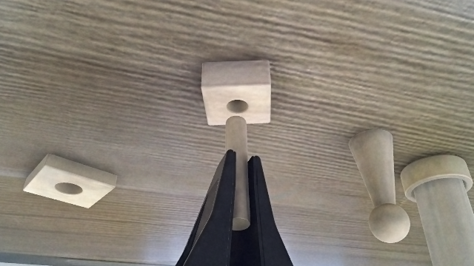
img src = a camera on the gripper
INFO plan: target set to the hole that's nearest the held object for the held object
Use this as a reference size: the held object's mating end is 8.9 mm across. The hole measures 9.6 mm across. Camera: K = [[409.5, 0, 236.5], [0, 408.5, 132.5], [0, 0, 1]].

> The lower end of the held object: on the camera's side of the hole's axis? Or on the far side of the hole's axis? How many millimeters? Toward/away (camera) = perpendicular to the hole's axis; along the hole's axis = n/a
camera's side, 6.9 mm
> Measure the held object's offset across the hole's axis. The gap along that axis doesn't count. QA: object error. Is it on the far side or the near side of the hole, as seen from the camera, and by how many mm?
Near side, 6.9 mm
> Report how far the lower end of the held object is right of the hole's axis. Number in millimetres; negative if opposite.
-0.7
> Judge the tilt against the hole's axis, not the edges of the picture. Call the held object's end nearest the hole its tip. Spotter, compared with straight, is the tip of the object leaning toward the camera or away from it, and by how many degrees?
Away from the camera, 7°
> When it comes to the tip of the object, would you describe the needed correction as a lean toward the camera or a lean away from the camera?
Toward
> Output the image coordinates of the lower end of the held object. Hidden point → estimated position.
(235, 122)
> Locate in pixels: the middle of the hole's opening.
(237, 107)
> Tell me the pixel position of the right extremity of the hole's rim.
(248, 107)
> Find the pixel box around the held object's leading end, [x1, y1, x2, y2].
[225, 115, 246, 129]
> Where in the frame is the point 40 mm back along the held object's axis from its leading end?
(237, 203)
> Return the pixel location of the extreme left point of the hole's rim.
(226, 107)
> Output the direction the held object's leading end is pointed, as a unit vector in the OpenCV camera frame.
[-0.02, -0.75, 0.66]
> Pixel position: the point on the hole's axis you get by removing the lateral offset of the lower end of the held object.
(237, 131)
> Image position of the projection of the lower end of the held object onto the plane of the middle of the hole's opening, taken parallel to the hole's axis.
(235, 97)
